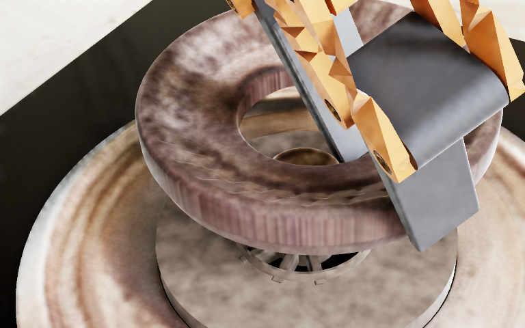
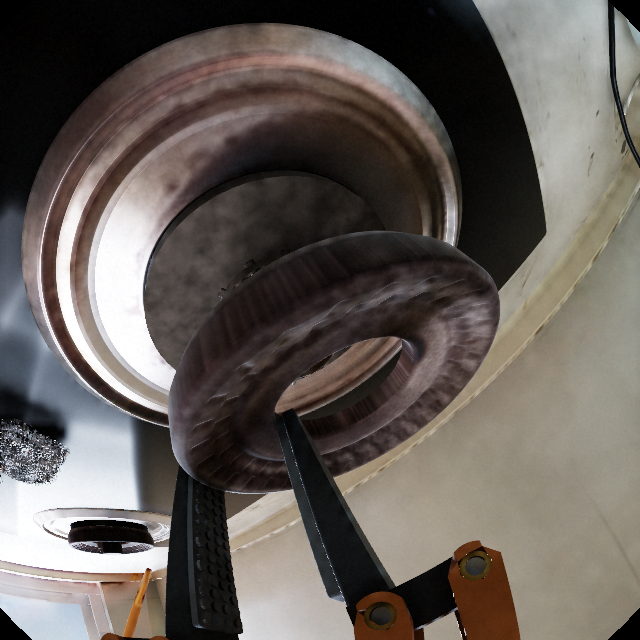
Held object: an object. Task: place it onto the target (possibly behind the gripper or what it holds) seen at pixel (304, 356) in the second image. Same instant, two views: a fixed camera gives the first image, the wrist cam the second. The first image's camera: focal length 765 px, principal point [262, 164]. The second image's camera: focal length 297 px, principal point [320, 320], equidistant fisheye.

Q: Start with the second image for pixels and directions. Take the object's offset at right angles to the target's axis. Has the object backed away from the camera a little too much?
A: Yes
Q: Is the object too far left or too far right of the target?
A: right
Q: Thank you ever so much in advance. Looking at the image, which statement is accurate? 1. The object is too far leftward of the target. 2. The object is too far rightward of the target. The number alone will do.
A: 2
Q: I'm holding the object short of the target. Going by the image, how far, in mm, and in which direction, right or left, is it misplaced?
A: 7.4 mm, right
